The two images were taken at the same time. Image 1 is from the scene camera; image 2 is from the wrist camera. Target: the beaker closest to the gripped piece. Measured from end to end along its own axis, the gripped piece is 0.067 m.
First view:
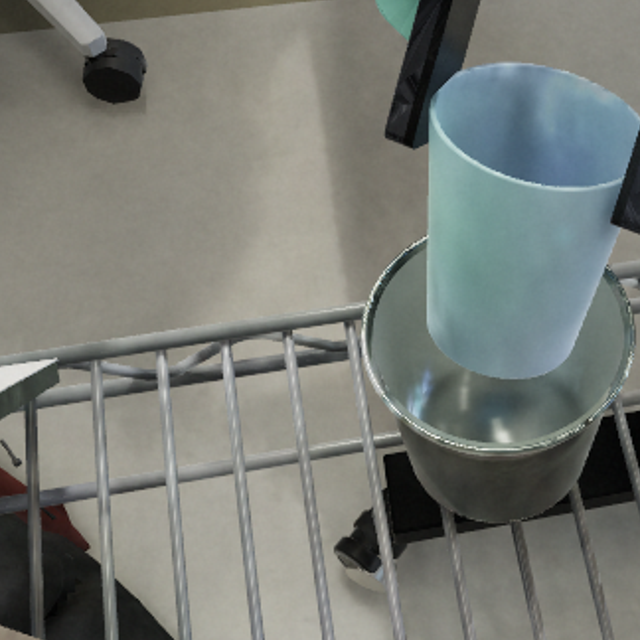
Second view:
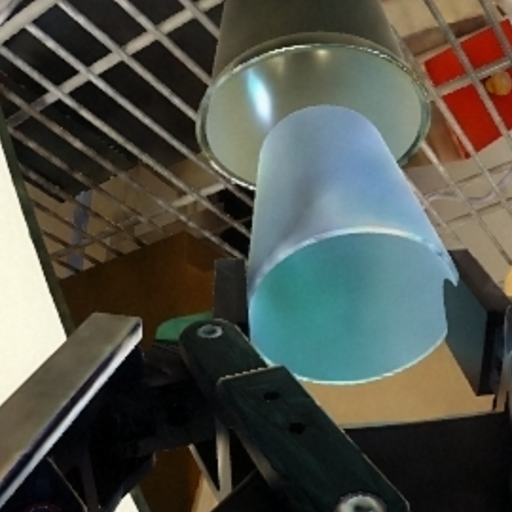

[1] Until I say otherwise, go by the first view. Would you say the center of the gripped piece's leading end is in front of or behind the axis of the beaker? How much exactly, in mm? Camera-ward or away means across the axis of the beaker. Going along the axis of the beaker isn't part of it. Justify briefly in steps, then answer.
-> The first view: leading end at (500, 330), beaker at (499, 329)
The second view: leading end at (322, 159), beaker at (314, 131)
Let g be the gap along the axis, d the offset away from the first view's camera, and s the offset to the right in the first view
s ≈ 0.2 mm
In the first view it looks -0.2 mm out along the axis: 0.52 g + 0.86 d = -0.2
In the second view it looks 8.8 mm out along the axis: 0.77 g - 0.62 d - 0.17 s = 8.8
Solving: g = 7.6 mm, d = -4.8 mm
Answer: 4.8 mm in front

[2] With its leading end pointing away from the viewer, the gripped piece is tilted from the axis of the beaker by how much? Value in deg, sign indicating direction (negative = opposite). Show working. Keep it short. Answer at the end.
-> If it were straight, the gripped piece would be seen about 31° from end-on
It's seen about 50° from end-on
Its tail end leans 50 - 31 = 19° away from the viewer, so its leading end points toward the viewer
Answer: -19

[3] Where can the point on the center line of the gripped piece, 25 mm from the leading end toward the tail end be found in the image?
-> (515, 257)

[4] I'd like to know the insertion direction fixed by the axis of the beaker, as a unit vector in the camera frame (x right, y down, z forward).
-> [-0.10, 0.50, 0.86]

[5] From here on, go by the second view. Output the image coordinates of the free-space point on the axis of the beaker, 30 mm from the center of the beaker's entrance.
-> (322, 211)

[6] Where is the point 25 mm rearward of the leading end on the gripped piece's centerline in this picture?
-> (332, 206)

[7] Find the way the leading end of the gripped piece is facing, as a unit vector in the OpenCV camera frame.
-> [-0.04, -0.54, 0.84]

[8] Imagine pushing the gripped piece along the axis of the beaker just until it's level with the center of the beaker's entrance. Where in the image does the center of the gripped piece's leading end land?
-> (320, 140)

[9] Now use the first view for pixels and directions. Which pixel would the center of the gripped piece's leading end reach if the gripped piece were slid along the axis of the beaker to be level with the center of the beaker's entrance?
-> (500, 344)
